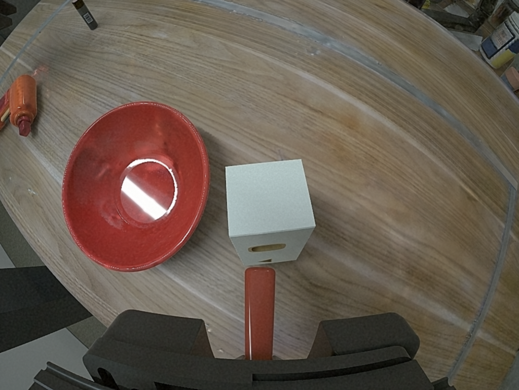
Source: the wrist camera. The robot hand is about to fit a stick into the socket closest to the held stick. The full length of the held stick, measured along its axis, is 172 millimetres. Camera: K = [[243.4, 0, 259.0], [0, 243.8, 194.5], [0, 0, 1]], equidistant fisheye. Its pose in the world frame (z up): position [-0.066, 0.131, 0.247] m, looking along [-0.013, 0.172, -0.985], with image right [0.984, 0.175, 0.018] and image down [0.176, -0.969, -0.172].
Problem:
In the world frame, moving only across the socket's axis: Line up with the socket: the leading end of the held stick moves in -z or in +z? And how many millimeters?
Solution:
Unclear from this view: somewhere between 7.0 mm -z and 6.0 mm +z. A closer look or another angle would help.
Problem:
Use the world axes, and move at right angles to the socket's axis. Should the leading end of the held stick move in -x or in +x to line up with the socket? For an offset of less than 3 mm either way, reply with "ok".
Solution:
+x
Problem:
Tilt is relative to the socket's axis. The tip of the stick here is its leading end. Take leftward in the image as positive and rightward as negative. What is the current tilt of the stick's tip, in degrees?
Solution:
-7°
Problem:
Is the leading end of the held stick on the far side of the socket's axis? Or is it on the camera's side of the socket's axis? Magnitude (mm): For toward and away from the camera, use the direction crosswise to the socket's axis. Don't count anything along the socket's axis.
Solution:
Can't tell exactly from this view: probably between 11.0 mm to the camera's side and 1.0 mm to the far side. I'd look again from closer, or from another side.
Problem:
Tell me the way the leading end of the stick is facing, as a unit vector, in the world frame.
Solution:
[-0.14, 0.93, -0.33]
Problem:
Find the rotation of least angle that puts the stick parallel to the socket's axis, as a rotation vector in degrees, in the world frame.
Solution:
[2, 3, 7]
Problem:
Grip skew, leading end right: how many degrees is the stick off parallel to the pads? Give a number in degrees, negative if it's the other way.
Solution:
0
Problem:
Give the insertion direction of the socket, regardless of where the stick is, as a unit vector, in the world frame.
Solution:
[-0.26, 0.92, -0.29]
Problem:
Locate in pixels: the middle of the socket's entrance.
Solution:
(267, 248)
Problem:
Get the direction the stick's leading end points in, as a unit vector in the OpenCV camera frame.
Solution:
[0.02, -0.87, 0.49]
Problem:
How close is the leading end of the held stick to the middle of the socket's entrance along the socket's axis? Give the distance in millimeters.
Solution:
13.0 mm
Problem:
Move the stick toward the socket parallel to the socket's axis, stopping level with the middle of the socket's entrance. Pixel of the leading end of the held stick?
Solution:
(258, 248)
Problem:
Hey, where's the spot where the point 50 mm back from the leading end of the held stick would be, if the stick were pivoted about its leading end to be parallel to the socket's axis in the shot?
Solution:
(268, 342)
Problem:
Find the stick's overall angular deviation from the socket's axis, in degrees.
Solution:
7 deg
